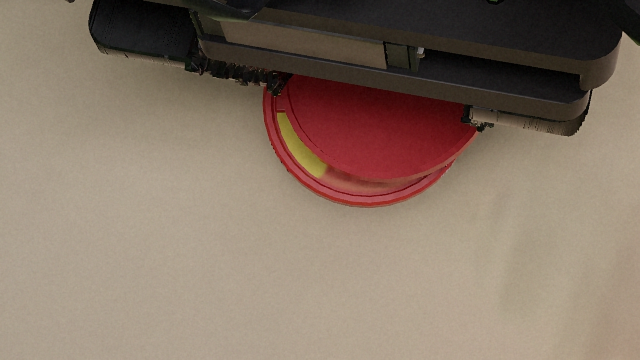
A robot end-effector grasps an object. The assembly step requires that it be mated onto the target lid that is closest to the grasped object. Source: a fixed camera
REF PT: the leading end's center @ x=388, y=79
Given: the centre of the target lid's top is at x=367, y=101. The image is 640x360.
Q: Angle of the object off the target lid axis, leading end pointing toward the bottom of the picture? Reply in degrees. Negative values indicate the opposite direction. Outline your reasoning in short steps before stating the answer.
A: Leading end at x=388, y=79
10 mm back along its center line: x=384, y=65
If it were straight, that would be at x=389, y=69
The difference has a component of 3.5 px toward the top of the picture
At about 4.31 px/mm, that's 3.5 / 4.31 = 0.8 mm
Its upper end leans asin(0.8 / 10) = 5° that way, so its leading end points toward the bottom of the picture
Answer: 5
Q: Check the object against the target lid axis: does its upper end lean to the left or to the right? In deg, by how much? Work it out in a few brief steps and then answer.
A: Leading end at x=388, y=79
10 mm back along its center line: x=384, y=65
If it were straight, that would be at x=389, y=69
The difference has a component of 5.3 px to the left
At about 4.42 px/mm, that's 5.3 / 4.42 = 1.2 mm
Its upper end leans asin(1.2 / 10) = 7° that way, so its leading end points to the right
Answer: 7° left
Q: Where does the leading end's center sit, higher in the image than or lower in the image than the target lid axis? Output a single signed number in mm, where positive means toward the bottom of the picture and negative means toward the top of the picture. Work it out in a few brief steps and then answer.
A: Leading end at x=388, y=79, target lid at x=367, y=101
Gap along the axis ≈ 8.1 mm
Pushed straight on, it lands at x=387, y=86
Its miss has a component of 14.5 px toward the top of the picture
Scale that way ≈ 4.12 px/mm
Offset = 14.5 / 4.12 = 3.5 mm
Answer: -3.5
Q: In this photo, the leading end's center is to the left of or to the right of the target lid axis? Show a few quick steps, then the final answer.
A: Leading end at x=388, y=79, target lid at x=367, y=101
Gap along the axis ≈ 8.1 mm
Pushed straight on, it lands at x=387, y=86
Its miss has a component of 20.4 px to the right
Scale that way ≈ 4.21 px/mm
Offset = 20.4 / 4.21 = 4.8 mm
Answer: Right
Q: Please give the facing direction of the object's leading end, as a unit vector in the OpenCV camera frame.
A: [0.14, 0.24, 0.96]
